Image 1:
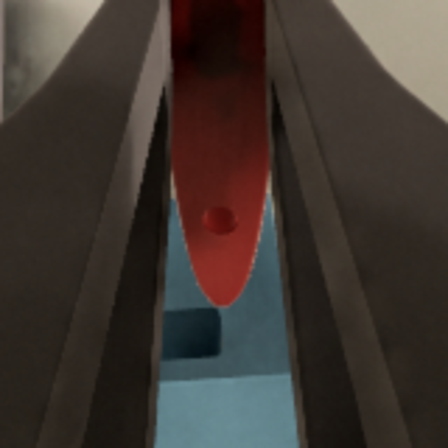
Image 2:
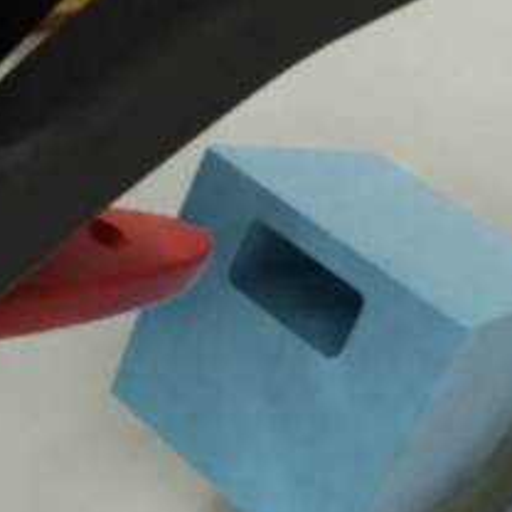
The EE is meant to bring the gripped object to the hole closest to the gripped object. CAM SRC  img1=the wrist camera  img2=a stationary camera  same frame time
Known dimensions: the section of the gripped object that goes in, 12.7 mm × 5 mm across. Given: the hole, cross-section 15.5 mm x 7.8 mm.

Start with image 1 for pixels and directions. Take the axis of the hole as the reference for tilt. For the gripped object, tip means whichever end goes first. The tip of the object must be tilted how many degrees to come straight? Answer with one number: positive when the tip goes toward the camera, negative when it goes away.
+3°
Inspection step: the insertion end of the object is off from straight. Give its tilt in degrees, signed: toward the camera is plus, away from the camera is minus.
-3°
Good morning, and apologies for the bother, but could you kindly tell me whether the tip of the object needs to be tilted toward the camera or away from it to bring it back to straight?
Toward
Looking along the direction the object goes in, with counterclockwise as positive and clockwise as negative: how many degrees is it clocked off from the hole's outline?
-7°
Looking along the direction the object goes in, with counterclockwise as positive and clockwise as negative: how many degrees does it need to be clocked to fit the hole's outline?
7°
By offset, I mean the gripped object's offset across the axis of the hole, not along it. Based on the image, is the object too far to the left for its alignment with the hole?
No
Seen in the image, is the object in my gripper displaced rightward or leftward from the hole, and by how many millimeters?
Rightward, 8 mm
